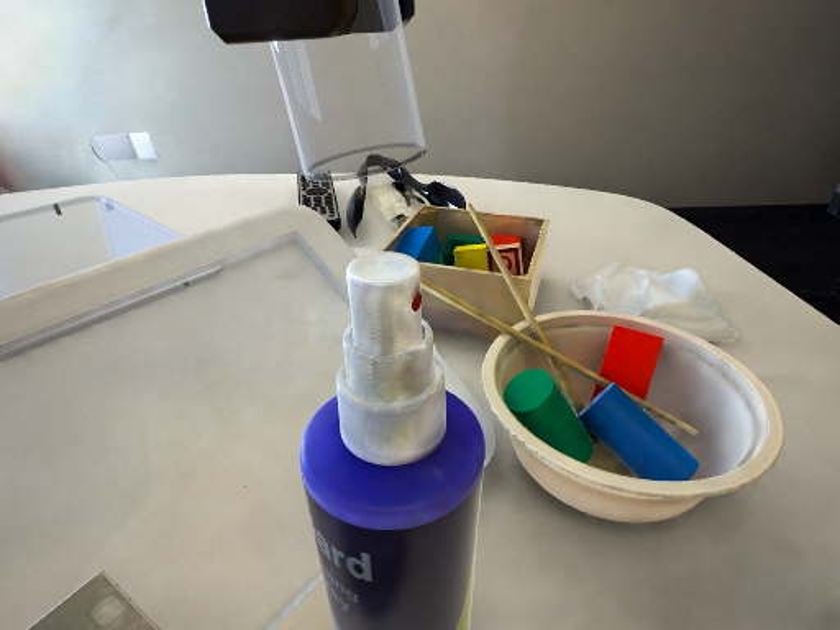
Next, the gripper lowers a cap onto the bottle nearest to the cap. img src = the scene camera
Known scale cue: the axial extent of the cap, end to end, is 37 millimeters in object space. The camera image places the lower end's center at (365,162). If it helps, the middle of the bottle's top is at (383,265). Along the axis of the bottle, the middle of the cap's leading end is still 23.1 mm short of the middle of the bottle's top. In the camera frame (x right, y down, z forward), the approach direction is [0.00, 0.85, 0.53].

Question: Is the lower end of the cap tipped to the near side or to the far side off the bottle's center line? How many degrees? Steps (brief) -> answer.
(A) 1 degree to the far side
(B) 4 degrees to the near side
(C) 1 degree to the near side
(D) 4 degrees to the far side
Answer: If it were straight, the cap would be seen about 75° from end-on
It's seen about 79° from end-on
Its top leans 79 - 75 = 4° to the far side, so its lower end points to the near side
Answer: B
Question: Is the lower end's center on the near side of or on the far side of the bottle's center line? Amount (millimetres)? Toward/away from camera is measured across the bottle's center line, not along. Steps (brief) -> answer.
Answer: Lower end at (365,162), bottle at (383,265)
Gap along the axis ≈ 23.1 mm
Pushed straight on, it lands at (372,273)
Its miss has a component of 7.3 px to the near side
Scale that way ≈ 2.12 px/mm
Offset = 7.3 / 2.12 = 3.4 mm
Answer: Near side, 3.4 mm
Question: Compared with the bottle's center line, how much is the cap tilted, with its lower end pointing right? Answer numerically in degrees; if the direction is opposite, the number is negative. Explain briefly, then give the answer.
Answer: Lower end at (365,162)
20 mm back along its center line: (338,41)
If it were straight, that would be at (358,39)
The difference has a component of 19.9 px left
At about 6.1 px/mm, that's 19.9 / 6.1 = 3.3 mm
Its top leans asin(3.3 / 20) = 9° that way, so its lower end points right
Answer: 9
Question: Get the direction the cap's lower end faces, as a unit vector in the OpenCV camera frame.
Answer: [0.17, 0.86, 0.49]
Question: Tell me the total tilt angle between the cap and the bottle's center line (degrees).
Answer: 10 degrees
